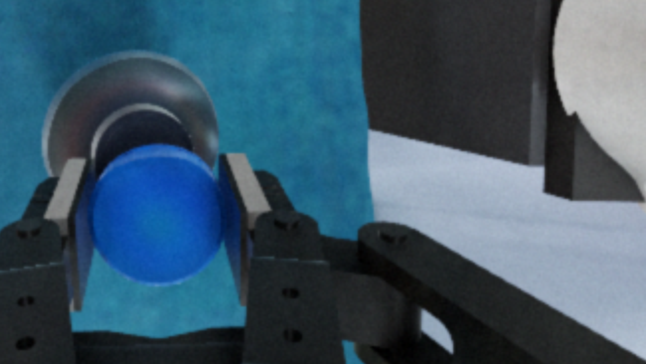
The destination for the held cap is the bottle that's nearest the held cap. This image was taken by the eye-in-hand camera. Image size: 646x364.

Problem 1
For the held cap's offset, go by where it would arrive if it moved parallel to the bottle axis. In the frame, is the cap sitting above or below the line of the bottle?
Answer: Below

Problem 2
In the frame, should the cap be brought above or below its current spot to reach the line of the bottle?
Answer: Above

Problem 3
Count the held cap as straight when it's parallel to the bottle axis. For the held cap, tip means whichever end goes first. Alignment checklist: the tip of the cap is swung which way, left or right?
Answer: right

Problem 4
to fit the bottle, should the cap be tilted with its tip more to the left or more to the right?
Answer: left

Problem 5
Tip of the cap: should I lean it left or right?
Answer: Left.

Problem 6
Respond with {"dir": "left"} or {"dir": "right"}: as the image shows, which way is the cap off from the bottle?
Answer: {"dir": "right"}
